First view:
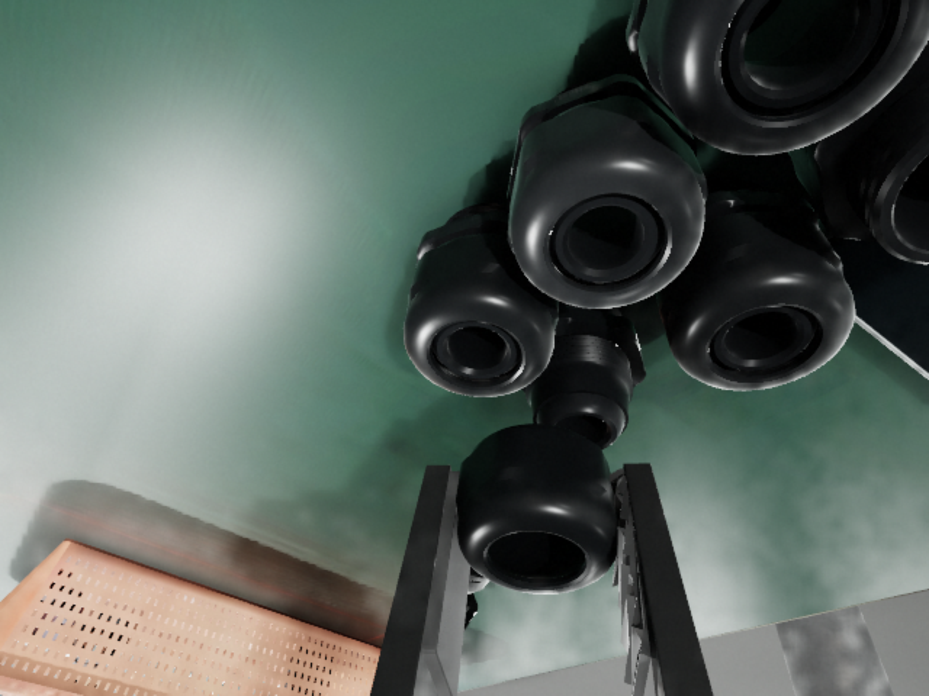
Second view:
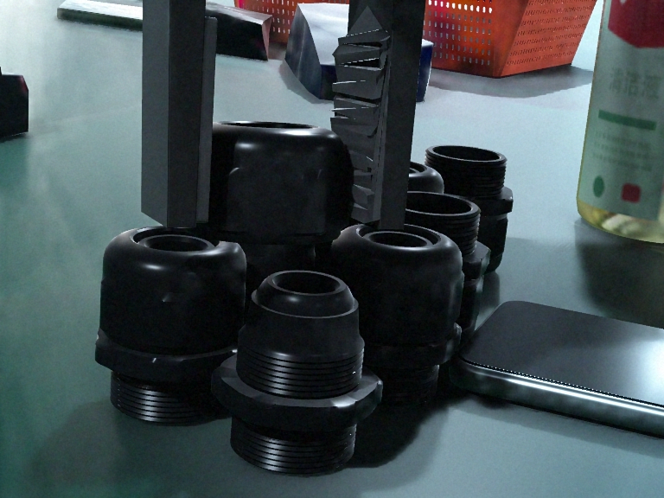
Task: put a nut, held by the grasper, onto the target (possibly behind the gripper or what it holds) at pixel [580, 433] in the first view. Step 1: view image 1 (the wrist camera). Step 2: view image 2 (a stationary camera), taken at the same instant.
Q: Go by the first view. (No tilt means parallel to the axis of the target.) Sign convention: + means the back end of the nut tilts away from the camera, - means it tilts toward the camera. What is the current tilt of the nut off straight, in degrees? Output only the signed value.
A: -7
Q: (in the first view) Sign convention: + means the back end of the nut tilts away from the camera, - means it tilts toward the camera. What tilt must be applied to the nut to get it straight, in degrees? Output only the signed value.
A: +7
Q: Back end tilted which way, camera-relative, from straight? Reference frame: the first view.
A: Toward the camera.
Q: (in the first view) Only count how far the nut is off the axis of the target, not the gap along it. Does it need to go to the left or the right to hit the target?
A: right
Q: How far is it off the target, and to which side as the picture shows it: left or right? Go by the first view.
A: 12.2 mm to the left
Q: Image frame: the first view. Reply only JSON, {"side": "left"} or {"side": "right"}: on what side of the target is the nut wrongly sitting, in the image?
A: {"side": "left"}
